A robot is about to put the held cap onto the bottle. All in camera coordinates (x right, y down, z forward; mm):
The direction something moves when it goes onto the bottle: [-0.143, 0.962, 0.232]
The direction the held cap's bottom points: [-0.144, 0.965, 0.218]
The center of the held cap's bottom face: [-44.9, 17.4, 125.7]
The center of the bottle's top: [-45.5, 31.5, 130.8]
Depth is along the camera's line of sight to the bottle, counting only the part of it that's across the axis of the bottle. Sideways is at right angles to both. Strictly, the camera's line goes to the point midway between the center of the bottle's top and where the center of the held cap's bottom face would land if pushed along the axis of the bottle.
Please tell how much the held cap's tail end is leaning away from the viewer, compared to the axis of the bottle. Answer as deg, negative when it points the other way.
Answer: 1
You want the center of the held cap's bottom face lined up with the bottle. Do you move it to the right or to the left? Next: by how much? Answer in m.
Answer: right, 0.002 m
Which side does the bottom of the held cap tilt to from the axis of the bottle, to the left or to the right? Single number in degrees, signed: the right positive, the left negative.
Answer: 0
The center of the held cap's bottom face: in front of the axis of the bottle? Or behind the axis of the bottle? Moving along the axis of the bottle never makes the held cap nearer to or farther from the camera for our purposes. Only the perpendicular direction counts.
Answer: in front
